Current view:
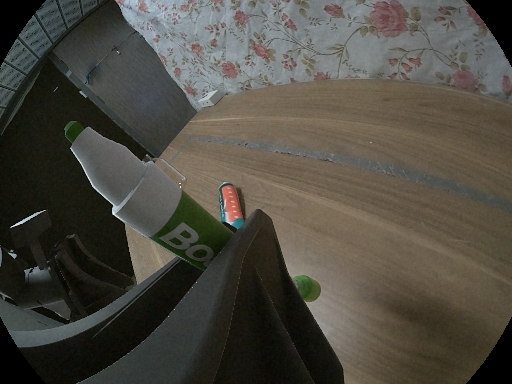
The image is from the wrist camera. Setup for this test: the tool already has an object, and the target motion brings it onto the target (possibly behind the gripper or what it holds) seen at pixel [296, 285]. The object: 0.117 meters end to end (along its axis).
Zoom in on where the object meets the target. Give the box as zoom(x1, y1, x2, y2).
zoom(240, 250, 340, 350)
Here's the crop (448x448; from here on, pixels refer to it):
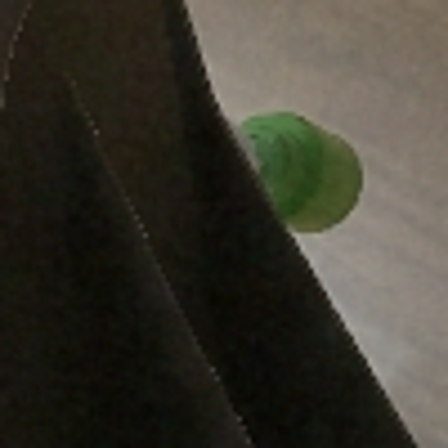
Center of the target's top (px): (252, 160)
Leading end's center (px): (195, 178)
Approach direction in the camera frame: [0.53, 0.53, 0.66]
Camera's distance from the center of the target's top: 12.4 cm

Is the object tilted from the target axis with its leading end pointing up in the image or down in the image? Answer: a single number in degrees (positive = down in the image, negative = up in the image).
5.1

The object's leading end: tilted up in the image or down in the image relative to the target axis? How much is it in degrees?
Down, 5.1°

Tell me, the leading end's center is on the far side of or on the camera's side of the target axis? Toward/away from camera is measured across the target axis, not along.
Far side

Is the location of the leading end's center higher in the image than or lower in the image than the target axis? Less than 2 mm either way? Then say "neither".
Lower

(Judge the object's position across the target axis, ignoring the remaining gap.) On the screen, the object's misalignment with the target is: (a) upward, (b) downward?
(b) downward

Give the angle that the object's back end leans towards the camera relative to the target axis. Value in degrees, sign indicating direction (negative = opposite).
-2.3
